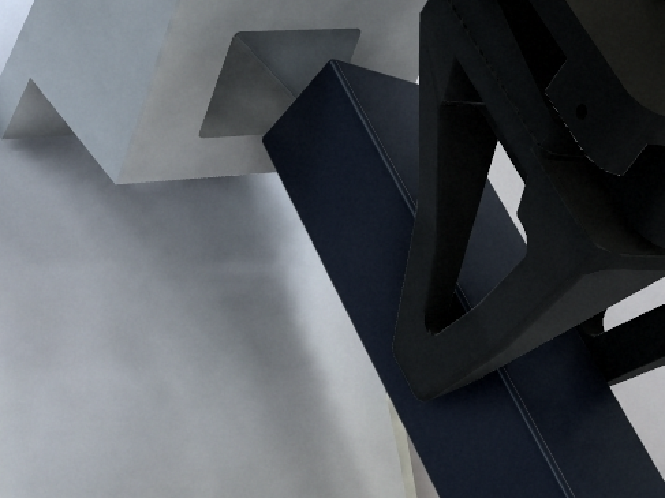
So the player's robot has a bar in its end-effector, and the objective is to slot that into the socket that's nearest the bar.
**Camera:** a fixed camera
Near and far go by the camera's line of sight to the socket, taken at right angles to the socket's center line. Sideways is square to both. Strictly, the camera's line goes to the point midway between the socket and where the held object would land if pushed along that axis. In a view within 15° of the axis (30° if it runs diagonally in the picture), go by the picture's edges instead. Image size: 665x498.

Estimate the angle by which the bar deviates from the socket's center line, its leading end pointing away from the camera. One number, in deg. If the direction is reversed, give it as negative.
-1

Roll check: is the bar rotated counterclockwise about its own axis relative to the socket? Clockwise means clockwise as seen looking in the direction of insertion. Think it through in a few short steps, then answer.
Across its leading end, its midline runs from (312, 152) to (385, 70)
Matched to the socket, that would run from (323, 154) to (373, 69)
So it's rolled about 14° clockwise
So: no

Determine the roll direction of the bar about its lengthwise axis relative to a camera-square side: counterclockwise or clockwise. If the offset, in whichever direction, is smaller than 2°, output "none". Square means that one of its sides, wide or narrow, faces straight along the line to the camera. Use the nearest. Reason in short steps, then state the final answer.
Across its leading end, its midline runs from (312, 152) to (385, 70)
Square to the camera, that would run from (295, 141) to (401, 83)
So it's rolled about 31° counterclockwise
So: counterclockwise

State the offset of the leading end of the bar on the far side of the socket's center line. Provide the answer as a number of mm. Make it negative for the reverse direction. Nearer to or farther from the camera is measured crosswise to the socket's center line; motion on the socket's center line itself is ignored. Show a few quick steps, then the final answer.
Leading end at (348, 112), socket at (280, 83)
Gap along the axis ≈ 6.2 mm
Pushed straight in, it lands at (333, 97)
Its miss has a component of 46.6 px away from the camera
Scale that way ≈ 2.9 px/mm
Offset = 46.6 / 2.9 = 16.1 mm
So: +16.1

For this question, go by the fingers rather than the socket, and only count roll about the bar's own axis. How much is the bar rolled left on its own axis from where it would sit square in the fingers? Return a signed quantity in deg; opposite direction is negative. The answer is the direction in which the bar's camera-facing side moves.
-11

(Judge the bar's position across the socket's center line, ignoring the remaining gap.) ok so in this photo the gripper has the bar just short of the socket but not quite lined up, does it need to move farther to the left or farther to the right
farther to the left

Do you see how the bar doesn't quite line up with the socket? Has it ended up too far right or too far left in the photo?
It's ended up too far right.
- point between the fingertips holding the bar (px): (482, 377)
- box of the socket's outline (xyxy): [196, 27, 363, 138]
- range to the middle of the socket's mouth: 44.7 cm
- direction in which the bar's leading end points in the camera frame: [-0.32, -0.74, 0.59]
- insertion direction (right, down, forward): [-0.47, -0.60, 0.64]
